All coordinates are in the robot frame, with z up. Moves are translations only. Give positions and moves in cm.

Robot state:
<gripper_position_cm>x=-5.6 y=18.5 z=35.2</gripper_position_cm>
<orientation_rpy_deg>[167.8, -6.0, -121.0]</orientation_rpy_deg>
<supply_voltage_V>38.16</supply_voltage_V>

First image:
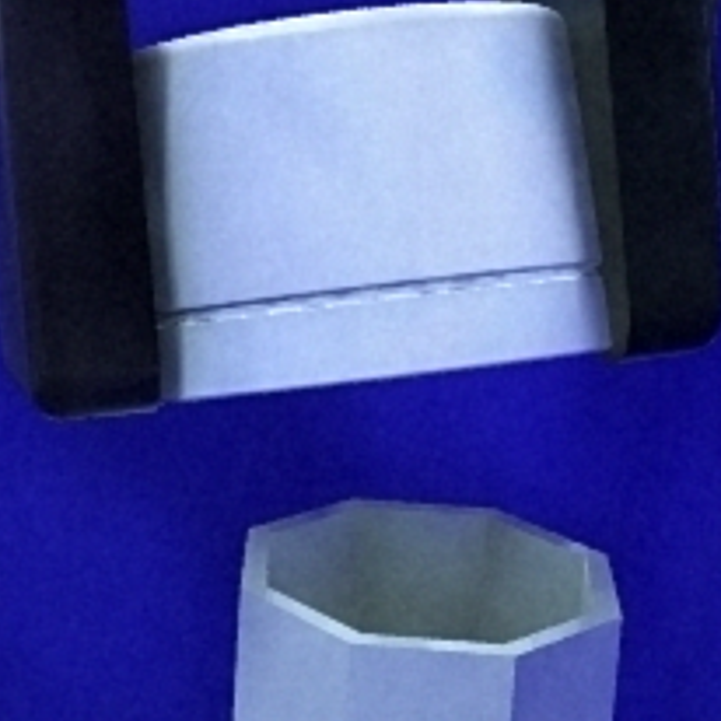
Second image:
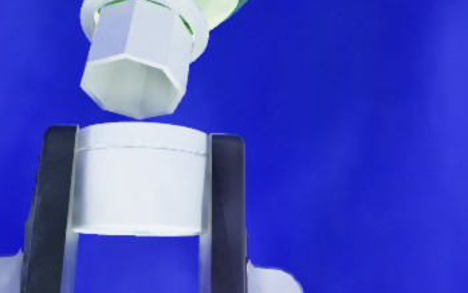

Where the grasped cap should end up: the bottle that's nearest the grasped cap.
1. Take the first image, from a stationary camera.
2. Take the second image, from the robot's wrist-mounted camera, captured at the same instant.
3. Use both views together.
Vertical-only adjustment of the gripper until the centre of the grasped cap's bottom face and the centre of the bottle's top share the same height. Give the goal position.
x=-5.6 y=18.5 z=33.9
